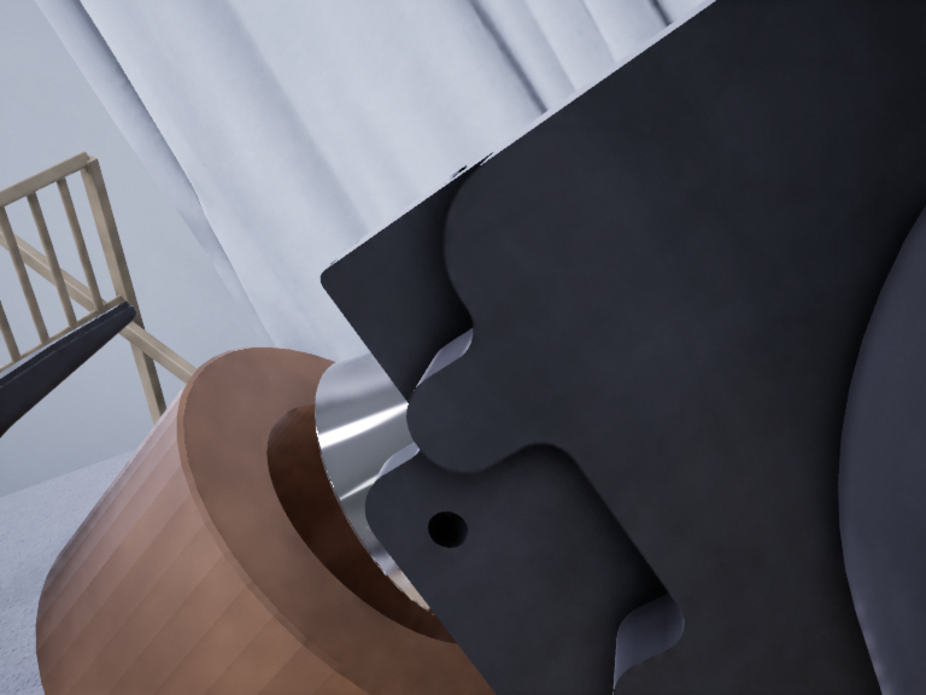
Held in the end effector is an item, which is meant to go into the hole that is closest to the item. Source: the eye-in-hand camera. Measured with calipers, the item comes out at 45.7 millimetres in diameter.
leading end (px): (411, 488)
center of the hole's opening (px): (398, 515)
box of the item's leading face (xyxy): [311, 362, 498, 626]
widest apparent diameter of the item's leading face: 296 px
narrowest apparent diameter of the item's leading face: 131 px
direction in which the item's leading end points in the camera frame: [-0.79, 0.51, 0.33]
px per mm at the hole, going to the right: 6.1
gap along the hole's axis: 8.6 mm
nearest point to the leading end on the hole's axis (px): (429, 480)
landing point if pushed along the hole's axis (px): (379, 524)
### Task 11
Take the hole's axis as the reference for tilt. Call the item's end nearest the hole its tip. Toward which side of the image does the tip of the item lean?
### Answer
Left
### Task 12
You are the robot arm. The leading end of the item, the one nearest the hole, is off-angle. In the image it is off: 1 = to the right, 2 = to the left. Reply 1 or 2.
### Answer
2
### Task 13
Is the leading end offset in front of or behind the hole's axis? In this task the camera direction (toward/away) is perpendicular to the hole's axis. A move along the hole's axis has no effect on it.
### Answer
in front
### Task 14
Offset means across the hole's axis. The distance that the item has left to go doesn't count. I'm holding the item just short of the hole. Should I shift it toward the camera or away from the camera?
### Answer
I should shift it away from the camera.
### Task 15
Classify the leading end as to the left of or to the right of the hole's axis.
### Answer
left
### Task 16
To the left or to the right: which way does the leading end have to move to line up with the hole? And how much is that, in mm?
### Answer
1.3 mm right
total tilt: 16 deg
